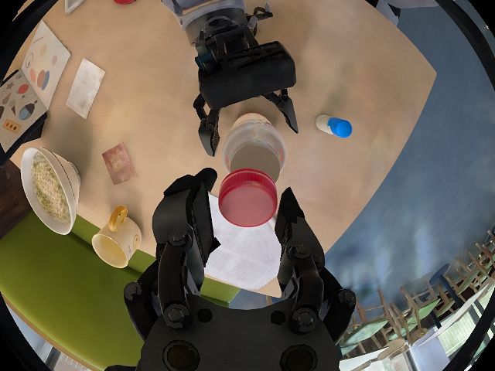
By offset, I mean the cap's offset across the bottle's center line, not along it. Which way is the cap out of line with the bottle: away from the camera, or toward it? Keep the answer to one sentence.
It is out of line away from the camera.
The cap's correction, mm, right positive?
5.7 mm
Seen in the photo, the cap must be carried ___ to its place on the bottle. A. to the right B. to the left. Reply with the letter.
A
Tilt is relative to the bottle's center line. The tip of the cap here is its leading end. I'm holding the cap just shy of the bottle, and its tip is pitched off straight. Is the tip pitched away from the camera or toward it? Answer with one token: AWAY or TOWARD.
TOWARD
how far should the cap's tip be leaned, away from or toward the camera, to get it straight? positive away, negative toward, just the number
+9°
